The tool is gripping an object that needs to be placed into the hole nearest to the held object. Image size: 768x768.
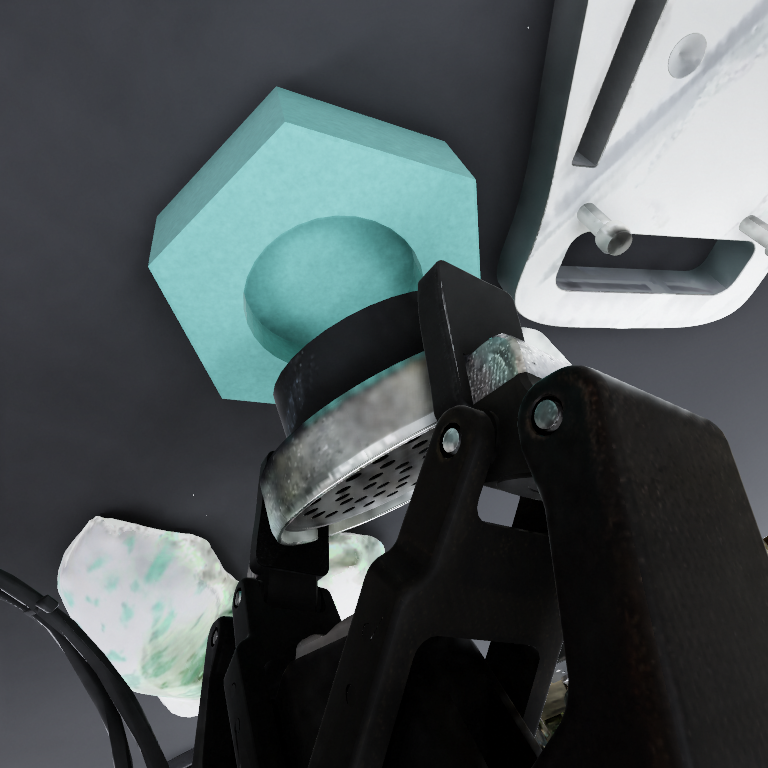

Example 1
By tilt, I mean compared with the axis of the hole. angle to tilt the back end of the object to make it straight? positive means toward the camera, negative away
+25°
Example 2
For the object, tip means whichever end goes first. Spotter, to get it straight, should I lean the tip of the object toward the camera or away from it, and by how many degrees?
Away from the camera, 25°
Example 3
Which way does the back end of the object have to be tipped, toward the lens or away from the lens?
Toward the lens
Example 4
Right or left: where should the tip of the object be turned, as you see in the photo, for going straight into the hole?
right
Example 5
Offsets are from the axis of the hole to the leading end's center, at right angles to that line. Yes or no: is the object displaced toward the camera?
Yes
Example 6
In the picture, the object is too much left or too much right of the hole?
Too much right
